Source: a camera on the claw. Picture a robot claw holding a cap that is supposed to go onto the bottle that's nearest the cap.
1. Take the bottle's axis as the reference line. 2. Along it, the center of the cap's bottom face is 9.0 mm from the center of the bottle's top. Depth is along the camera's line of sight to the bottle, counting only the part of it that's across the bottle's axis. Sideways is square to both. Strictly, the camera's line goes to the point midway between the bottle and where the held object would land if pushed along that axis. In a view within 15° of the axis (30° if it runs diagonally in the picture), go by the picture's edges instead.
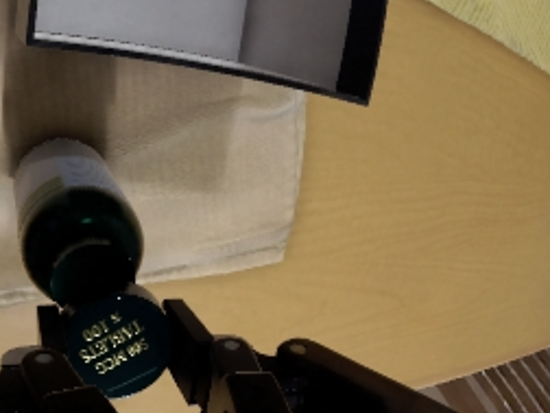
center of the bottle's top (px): (93, 282)
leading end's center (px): (111, 332)
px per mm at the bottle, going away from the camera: 2.4
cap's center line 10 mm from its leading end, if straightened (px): (116, 350)
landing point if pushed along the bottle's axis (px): (106, 317)
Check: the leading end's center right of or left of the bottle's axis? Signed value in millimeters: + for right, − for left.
0.4
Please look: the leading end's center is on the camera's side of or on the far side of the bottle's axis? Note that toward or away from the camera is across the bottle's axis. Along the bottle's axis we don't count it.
far side
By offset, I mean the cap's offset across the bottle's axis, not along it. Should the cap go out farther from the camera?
No
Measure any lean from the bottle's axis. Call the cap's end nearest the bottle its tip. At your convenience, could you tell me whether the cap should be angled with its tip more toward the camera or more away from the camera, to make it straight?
Toward
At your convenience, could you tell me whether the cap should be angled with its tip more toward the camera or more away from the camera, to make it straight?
Toward
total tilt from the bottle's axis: 12 degrees
